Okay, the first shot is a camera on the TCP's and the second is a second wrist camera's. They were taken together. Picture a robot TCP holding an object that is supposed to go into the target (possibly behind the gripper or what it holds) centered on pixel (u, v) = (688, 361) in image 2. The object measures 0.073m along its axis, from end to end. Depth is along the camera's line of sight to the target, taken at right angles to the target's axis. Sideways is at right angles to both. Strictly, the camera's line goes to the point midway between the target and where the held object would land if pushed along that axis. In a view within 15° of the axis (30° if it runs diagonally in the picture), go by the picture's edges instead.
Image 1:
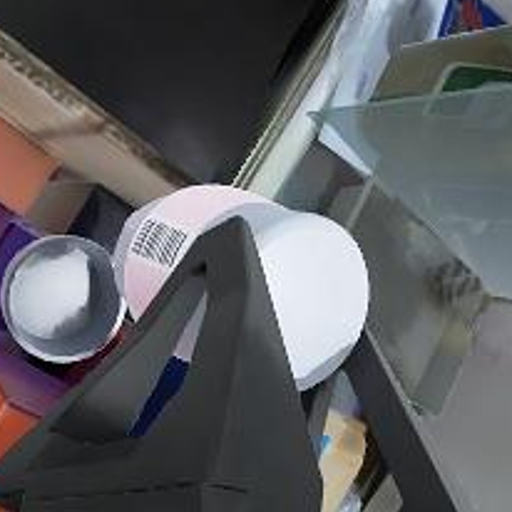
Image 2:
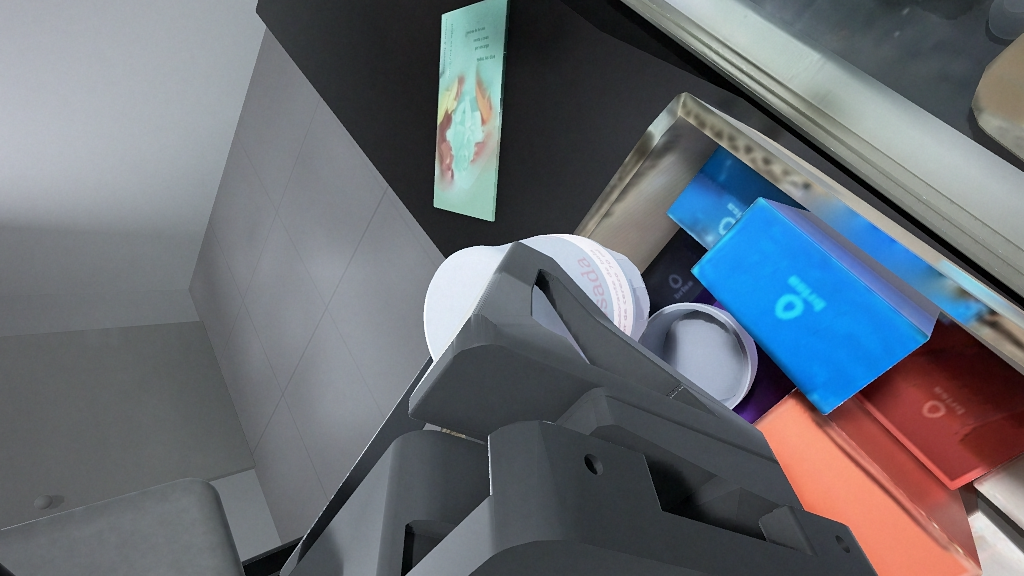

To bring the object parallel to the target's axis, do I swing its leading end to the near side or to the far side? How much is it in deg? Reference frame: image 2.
2 degrees to the near side

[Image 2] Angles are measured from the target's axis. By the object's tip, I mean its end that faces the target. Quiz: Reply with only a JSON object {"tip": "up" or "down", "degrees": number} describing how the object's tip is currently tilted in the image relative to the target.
{"tip": "up", "degrees": 2}

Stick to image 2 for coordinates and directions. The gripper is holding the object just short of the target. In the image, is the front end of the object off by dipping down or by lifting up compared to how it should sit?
up

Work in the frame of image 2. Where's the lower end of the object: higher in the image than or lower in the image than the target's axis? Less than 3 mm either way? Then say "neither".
higher

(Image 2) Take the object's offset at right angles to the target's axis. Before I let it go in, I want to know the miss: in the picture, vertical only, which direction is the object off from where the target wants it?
Up

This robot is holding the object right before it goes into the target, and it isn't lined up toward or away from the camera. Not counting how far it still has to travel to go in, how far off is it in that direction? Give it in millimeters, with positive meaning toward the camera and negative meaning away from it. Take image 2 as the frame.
-9.2 mm

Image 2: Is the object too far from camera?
Yes

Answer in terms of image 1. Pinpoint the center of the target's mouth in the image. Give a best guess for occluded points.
(66, 300)

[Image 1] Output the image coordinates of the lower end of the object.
(175, 259)

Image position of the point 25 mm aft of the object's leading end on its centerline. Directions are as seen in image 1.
(209, 273)

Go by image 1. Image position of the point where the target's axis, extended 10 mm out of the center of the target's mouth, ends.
(73, 305)

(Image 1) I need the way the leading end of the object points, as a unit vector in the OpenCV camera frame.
[-0.52, -0.02, 0.85]

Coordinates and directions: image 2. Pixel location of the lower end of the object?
(596, 303)

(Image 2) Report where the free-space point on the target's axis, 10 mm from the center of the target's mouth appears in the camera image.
(679, 364)

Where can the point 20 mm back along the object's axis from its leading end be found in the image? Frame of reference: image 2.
(569, 308)

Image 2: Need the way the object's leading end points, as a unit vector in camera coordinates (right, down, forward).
[0.63, -0.06, 0.78]

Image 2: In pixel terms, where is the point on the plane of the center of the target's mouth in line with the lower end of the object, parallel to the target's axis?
(651, 297)

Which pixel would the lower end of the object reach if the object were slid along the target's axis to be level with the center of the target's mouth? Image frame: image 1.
(124, 244)

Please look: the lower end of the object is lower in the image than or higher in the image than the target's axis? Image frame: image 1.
higher

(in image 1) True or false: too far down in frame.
False
